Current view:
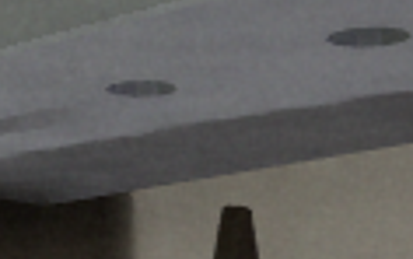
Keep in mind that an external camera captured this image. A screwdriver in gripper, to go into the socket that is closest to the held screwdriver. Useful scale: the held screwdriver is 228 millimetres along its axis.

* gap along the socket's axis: 0.0108 m
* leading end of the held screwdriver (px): (236,209)

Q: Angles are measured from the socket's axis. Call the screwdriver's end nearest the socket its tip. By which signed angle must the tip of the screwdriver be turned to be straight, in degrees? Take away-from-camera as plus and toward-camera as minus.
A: -8°

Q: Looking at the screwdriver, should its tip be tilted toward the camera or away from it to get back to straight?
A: toward
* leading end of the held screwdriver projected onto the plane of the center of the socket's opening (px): (225,82)
